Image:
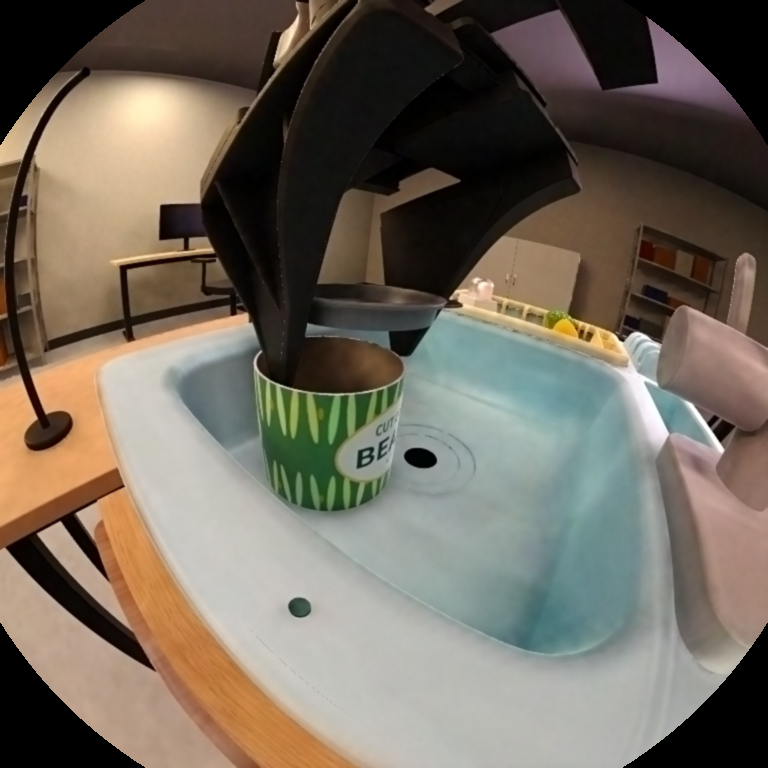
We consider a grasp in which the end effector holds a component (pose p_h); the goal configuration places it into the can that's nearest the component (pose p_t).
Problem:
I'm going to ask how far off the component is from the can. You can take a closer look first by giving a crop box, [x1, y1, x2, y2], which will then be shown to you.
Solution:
[260, 210, 560, 510]
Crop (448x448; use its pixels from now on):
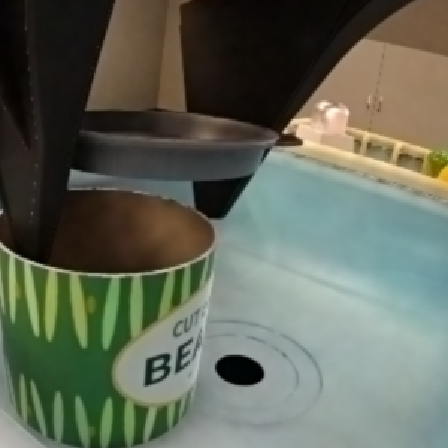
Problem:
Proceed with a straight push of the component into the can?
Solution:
No. Swing the component's top 3° to the near side, pivoting on its bottom. Move the component 11.7 mm left and 6.2 mm to the near side. Then push it straight in.
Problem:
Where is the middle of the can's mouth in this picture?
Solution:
[105, 222]
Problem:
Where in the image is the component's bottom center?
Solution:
[153, 155]
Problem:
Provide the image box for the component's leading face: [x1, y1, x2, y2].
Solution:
[46, 138, 259, 181]
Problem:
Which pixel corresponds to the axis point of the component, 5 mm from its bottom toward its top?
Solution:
[154, 137]
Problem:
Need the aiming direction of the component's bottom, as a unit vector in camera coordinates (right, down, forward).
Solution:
[-0.08, 0.92, 0.39]
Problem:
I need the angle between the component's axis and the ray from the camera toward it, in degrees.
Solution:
79°
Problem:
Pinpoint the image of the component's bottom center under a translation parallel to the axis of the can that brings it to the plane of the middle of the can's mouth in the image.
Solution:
[147, 217]
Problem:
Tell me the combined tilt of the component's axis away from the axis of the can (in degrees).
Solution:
3°
